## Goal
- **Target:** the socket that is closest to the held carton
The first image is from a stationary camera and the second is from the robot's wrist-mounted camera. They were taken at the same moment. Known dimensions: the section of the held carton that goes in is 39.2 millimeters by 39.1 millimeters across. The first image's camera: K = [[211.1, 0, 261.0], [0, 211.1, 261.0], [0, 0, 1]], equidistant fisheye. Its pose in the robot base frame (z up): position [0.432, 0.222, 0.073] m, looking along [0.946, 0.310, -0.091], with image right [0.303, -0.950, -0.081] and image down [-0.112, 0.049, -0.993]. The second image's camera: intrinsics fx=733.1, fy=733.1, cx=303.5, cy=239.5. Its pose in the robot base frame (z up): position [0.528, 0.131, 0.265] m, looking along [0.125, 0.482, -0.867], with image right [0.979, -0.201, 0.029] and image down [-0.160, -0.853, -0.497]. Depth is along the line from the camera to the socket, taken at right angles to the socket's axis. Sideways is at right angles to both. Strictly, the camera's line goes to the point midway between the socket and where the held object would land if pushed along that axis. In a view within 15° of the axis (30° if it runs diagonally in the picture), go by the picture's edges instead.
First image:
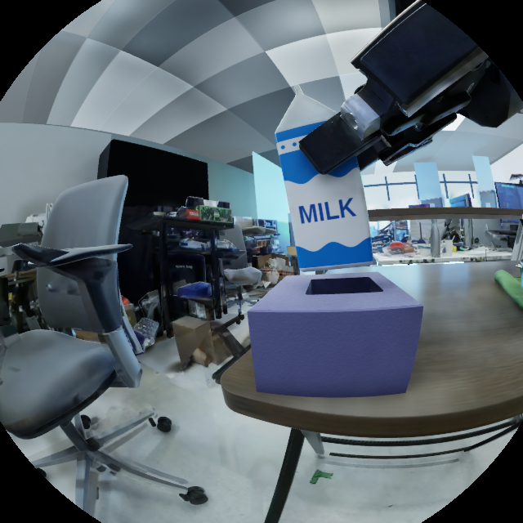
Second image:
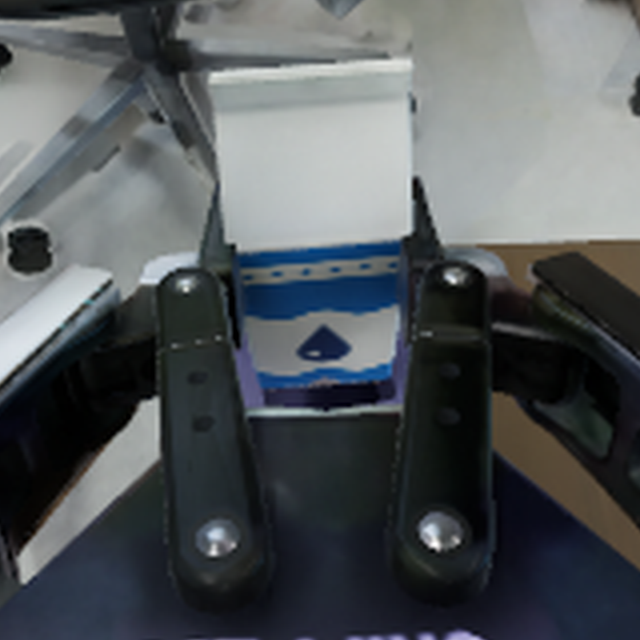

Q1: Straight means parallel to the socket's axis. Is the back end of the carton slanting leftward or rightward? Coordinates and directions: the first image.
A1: It slants leftward.
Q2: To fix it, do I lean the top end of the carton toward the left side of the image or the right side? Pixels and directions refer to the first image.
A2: Right side
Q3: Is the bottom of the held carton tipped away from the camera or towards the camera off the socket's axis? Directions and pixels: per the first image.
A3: Away
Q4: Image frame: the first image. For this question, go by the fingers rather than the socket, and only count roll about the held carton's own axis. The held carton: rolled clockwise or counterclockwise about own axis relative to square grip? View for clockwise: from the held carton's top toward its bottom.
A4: Counterclockwise
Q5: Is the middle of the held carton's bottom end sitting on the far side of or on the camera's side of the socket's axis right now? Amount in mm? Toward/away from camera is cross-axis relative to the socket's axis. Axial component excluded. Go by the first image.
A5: 0 mm
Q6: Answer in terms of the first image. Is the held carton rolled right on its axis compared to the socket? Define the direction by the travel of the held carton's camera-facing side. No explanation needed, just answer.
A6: No
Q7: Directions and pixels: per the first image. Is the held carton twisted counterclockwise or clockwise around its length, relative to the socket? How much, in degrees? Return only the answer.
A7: Clockwise, 8°
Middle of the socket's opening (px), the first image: [342, 284]
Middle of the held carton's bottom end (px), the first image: [338, 264]
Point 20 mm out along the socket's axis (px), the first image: [341, 250]
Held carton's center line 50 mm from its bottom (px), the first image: [325, 179]
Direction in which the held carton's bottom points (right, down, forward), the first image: [0.17, 0.98, 0.12]
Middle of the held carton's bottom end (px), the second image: [321, 328]
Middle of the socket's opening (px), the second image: [320, 349]
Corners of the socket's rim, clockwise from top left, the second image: [246, 302], [367, 281], [399, 398], [268, 424]
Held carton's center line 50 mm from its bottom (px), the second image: [318, 238]
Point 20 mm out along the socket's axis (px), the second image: [323, 324]
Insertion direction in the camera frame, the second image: [-0.03, 0.50, 0.87]
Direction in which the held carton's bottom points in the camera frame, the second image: [0.04, 0.55, 0.84]
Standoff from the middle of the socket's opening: 12 mm
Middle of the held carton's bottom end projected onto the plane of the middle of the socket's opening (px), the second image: [320, 343]
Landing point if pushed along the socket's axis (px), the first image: [339, 284]
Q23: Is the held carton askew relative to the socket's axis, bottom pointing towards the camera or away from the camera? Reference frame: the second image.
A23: Towards
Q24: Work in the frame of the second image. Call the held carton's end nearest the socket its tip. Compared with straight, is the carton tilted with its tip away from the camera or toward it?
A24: It's tilted with its tip toward the camera.
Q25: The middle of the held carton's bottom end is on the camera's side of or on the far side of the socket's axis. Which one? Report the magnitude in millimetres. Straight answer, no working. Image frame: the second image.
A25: Far side, 2 mm
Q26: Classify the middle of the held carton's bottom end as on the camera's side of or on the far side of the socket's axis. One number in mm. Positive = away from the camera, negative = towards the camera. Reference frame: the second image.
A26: 2
